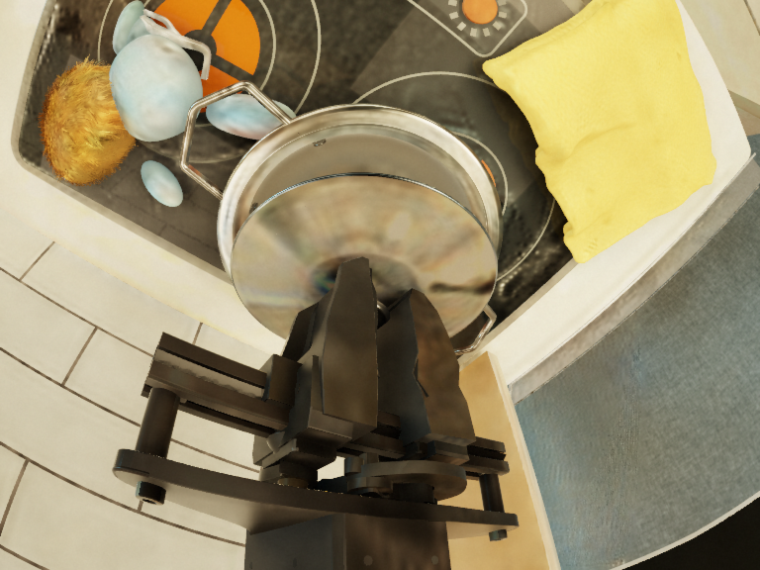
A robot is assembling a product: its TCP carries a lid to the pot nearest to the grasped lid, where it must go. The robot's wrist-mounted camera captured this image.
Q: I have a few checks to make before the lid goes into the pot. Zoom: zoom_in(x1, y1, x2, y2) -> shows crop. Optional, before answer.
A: zoom_in(120, 60, 530, 470)
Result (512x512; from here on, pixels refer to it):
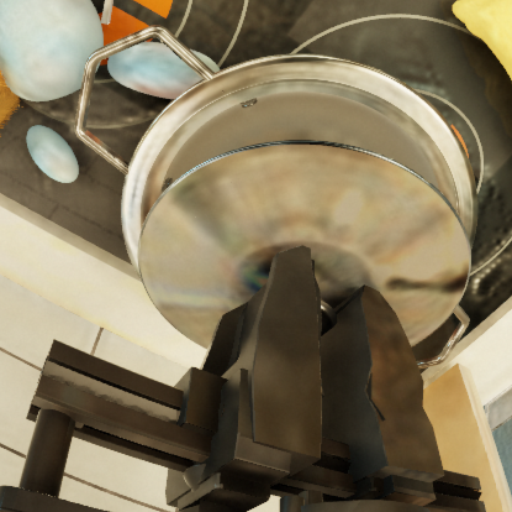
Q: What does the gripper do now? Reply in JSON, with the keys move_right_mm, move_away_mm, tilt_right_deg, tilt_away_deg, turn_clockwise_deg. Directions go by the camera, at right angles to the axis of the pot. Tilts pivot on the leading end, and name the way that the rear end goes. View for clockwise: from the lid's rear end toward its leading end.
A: {"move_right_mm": -0.6, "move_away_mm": 0.1, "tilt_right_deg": 2, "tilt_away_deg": -11, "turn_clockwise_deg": 0}
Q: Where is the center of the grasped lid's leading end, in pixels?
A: x=303, y=283
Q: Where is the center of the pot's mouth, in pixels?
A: x=300, y=240
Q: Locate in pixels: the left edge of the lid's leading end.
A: x=143, y=282
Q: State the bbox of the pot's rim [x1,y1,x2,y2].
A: [145, 84, 453, 350]
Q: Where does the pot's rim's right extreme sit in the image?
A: x=453, y=238
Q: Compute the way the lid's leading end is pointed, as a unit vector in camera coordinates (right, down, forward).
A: [-0.01, -0.75, 0.66]
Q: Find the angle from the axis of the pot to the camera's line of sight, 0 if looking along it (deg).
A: 33°
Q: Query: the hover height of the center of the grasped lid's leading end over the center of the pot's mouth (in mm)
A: 20.1 mm
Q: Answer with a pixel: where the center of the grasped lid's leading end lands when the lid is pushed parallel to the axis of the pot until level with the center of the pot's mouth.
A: x=302, y=239
